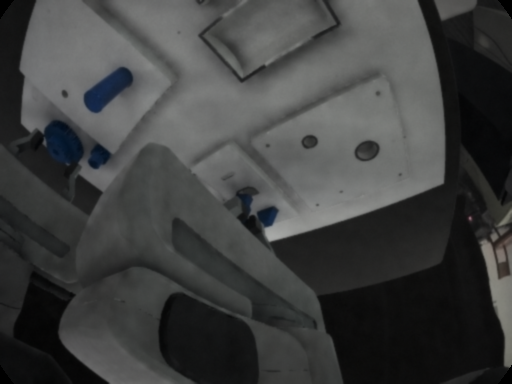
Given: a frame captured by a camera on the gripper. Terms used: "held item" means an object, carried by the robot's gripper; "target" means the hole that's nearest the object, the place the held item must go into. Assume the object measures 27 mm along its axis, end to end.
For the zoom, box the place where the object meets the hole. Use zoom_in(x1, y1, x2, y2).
zoom_in(190, 130, 290, 230)
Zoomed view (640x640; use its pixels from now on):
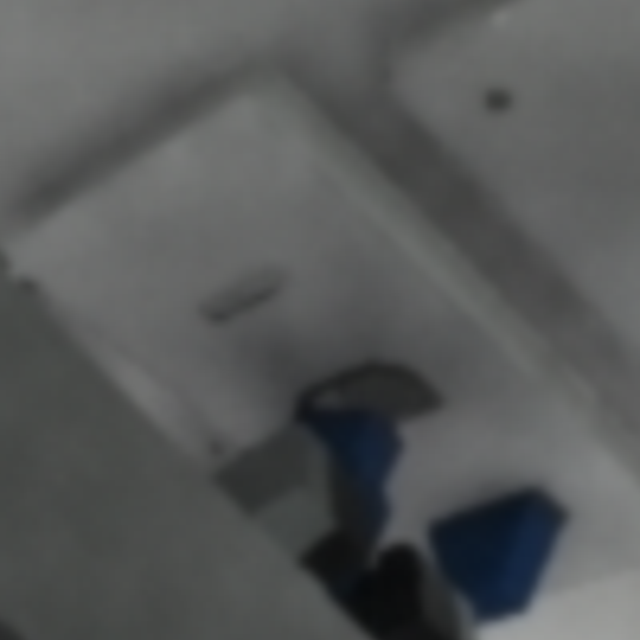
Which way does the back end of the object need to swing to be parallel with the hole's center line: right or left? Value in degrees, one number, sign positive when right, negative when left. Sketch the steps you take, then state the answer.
Leading end at (345, 424)
10 mm back along its center line: (321, 474)
If it were straight, that would be at (337, 477)
The difference has a component of 16.4 px left
At about 6.71 px/mm, that's 16.4 / 6.71 = 2.4 mm
Its back end leans asin(2.4 / 10) = 14° that way, so its leading end points right
=> 14
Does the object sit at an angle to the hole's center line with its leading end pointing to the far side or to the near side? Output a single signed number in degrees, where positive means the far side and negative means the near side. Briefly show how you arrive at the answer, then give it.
If it were straight, the object would be seen about 52° from end-on
It's seen about 55° from end-on
Its back end leans 55 - 52 = 3° to the far side, so its leading end points to the near side
=> -3
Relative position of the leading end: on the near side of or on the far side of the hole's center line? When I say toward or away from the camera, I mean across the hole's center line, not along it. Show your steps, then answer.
Leading end at (345, 424), hole at (362, 403)
Gap along the axis ≈ 2.6 mm
Pushed straight in, it lands at (347, 411)
Its miss has a component of 10.5 px to the far side
Scale that way ≈ 4.06 px/mm
Offset = 10.5 / 4.06 = 2.6 mm
=> far side
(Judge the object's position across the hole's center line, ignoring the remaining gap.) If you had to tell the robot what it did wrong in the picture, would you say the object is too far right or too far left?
I'd say it's too far left.
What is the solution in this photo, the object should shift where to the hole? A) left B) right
B
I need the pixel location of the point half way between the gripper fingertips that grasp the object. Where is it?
(342, 531)
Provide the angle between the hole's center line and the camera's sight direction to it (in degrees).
51
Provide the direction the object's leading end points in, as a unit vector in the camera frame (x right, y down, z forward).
[0.33, -0.73, 0.60]
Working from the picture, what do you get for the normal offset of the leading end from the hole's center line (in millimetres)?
3.3
